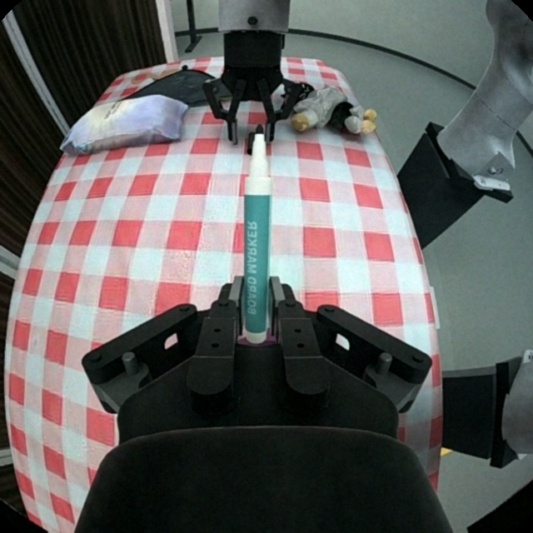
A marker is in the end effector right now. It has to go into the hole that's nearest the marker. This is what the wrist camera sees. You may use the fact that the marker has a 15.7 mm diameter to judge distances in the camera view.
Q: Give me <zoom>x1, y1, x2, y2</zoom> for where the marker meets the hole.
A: <zoom>200, 250, 340, 390</zoom>
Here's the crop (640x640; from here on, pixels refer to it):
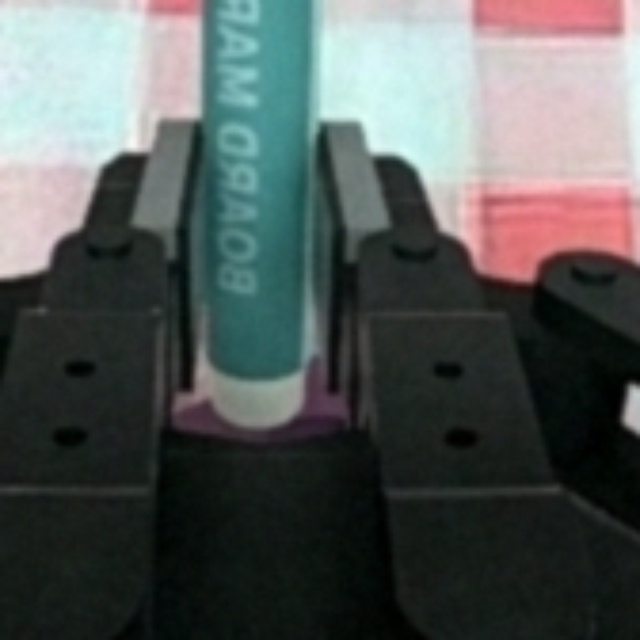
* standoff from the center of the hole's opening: 7.1 mm
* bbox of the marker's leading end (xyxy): [211, 377, 303, 432]
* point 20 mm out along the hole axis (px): (325, 320)
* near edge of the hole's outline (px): (323, 465)

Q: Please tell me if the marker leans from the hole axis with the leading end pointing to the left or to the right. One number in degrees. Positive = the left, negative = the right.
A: 0
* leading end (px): (257, 404)
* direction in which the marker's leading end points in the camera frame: [-0.03, 0.94, 0.35]

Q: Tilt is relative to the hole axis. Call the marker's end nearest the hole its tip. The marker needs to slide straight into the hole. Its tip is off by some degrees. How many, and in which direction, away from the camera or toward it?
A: 13 degrees, away from the camera.

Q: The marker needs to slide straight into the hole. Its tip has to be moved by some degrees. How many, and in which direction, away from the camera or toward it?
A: 13 degrees, toward the camera.
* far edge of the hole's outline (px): (321, 415)
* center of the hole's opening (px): (322, 439)
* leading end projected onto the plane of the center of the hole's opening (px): (257, 445)
